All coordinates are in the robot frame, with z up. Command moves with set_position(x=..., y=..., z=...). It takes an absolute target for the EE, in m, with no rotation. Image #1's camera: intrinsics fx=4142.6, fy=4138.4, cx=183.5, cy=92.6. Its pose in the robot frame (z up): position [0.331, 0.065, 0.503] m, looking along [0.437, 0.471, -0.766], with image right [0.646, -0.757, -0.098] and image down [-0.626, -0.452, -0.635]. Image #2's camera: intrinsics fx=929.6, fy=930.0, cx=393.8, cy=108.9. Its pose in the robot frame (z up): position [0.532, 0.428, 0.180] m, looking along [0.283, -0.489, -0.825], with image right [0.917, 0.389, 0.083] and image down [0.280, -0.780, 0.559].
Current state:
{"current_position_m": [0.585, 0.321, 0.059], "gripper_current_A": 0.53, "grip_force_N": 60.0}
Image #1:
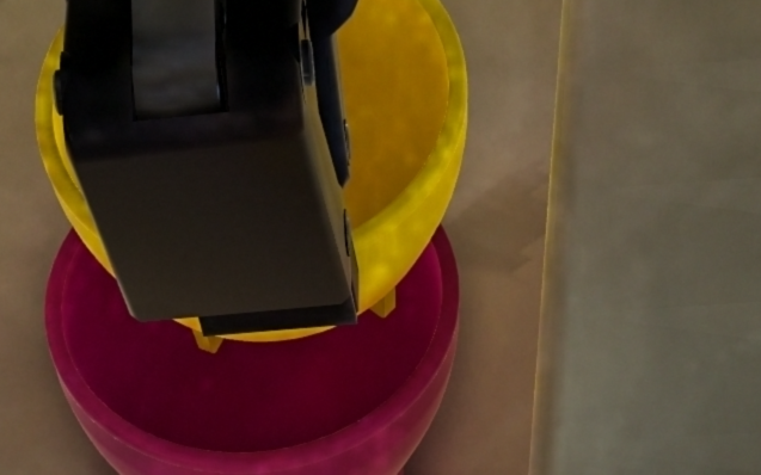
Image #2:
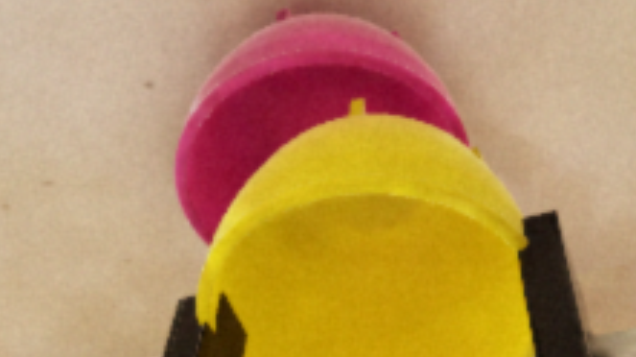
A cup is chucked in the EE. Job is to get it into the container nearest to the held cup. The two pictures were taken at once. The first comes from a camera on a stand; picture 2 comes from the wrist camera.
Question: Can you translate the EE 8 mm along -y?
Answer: set_position(x=0.585, y=0.313, z=0.059)
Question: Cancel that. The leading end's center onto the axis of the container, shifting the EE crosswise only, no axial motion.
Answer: set_position(x=0.575, y=0.318, z=0.059)
